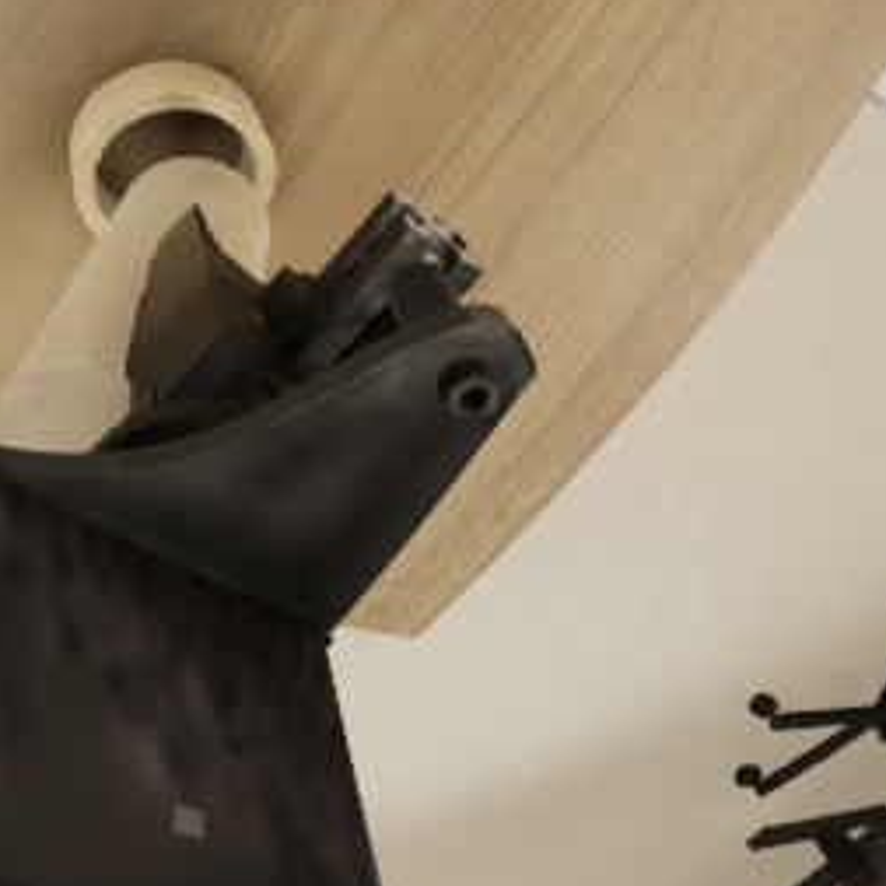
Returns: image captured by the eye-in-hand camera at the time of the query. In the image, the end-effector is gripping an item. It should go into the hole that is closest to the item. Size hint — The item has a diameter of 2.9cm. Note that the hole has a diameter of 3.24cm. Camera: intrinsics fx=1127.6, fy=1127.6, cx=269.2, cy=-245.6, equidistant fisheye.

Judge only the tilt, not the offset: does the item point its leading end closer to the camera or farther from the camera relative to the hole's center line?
Farther

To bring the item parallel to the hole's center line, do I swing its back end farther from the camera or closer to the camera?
Farther

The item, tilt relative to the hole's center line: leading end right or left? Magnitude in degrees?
12° right

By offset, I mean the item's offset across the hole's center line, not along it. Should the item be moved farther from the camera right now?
No

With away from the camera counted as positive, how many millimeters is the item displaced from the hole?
4.2 mm

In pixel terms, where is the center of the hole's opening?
[176, 181]

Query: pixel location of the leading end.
[194, 227]

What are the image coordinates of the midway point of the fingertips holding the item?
[152, 347]

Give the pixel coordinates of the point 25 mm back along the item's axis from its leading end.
[175, 274]

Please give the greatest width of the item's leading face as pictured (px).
151

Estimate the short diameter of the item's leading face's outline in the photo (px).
136

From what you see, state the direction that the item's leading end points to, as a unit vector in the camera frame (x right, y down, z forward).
[0.06, 0.08, 1.00]

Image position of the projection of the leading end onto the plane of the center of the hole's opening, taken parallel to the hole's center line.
[185, 196]

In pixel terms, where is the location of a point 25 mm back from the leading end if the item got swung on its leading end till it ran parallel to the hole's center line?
[216, 303]
